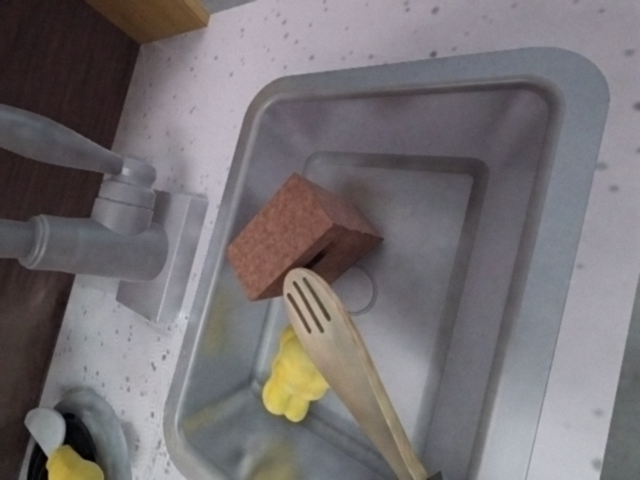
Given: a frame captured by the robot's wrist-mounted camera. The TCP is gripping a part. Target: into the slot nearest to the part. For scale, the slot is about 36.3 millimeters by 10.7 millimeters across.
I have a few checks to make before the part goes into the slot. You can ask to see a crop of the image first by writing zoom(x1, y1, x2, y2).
zoom(130, 140, 470, 480)
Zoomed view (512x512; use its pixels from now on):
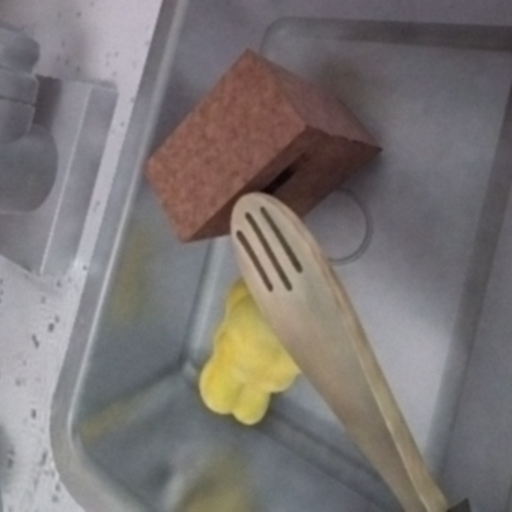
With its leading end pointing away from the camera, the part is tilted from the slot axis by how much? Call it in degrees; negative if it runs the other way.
-1
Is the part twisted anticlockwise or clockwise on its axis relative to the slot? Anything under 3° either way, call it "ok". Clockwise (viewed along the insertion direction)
Anticlockwise
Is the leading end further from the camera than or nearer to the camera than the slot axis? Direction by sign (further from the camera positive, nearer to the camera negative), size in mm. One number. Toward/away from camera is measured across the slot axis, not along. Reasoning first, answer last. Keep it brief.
Leading end at (240, 199), slot at (274, 185)
Gap along the axis ≈ 2.1 mm
Pushed straight in, it lands at (237, 193)
Its miss has a component of 13.0 px nearer to the camera
Scale that way ≈ 0.95 px/mm
Offset = 13.0 / 0.95 = 13.7 mm
Answer: -13.7
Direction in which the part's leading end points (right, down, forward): [-0.53, -0.77, 0.36]
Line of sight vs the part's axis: 71°
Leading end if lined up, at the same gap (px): (277, 189)
